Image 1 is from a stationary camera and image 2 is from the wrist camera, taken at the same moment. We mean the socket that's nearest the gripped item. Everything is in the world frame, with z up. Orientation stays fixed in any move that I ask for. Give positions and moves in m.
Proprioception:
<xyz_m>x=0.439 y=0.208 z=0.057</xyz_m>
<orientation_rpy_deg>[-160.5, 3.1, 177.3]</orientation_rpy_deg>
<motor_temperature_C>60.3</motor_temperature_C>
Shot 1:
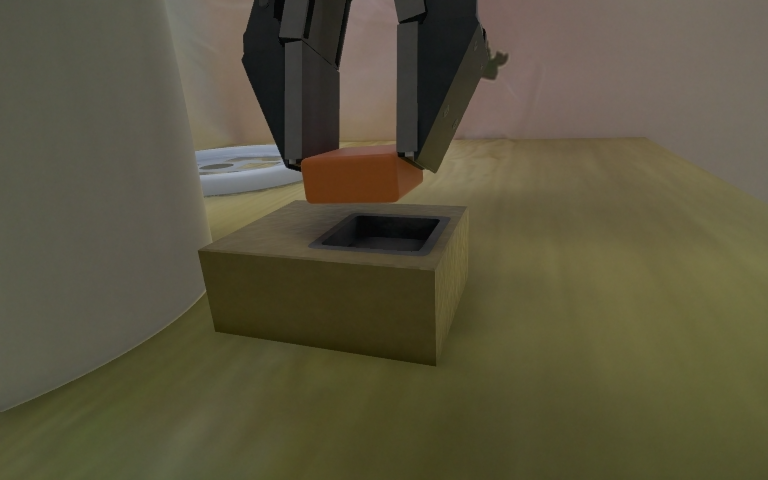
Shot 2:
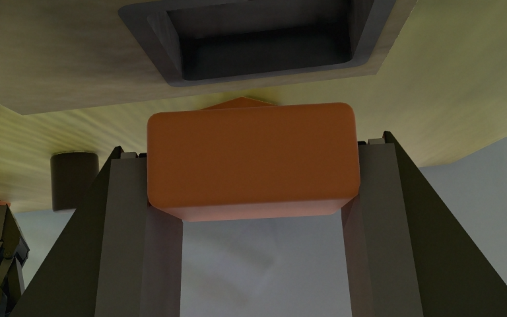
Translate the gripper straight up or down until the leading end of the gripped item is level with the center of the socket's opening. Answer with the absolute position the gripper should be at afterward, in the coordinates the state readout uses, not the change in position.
x=0.439 y=0.208 z=0.043
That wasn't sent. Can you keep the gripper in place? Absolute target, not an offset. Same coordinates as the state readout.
x=0.439 y=0.208 z=0.057
